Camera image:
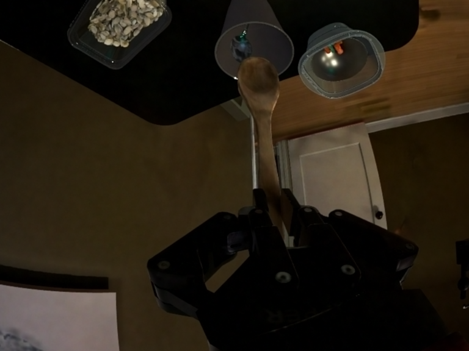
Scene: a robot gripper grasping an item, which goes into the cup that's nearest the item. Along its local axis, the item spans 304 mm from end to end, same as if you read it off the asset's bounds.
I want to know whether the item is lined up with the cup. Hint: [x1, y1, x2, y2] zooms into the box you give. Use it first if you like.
[180, 0, 350, 170]
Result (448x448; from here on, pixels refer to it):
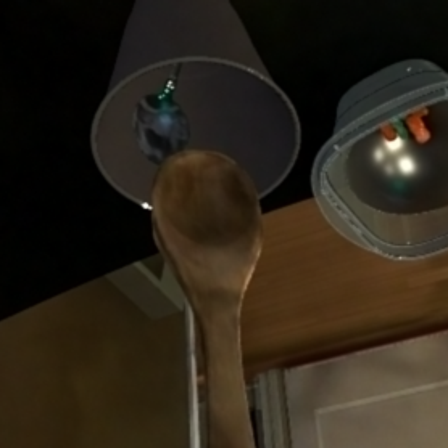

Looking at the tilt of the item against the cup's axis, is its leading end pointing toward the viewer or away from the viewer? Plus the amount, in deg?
Away, 2.0 degrees

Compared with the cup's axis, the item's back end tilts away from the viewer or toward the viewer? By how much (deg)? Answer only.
Toward, 2.0 degrees

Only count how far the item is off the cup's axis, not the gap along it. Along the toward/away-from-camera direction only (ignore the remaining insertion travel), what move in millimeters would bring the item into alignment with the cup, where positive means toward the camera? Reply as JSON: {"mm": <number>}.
{"mm": 4}

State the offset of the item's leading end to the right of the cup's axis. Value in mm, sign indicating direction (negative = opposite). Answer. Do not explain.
1

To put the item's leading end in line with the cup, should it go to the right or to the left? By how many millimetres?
Left, 1 mm

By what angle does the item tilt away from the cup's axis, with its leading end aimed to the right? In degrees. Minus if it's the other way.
-0.9
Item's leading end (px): (199, 154)
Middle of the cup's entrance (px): (196, 146)
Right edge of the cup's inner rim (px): (297, 141)
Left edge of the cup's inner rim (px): (96, 156)
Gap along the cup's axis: 1 mm
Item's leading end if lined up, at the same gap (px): (196, 147)
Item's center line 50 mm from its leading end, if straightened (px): (206, 228)
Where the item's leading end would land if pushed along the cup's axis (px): (199, 153)
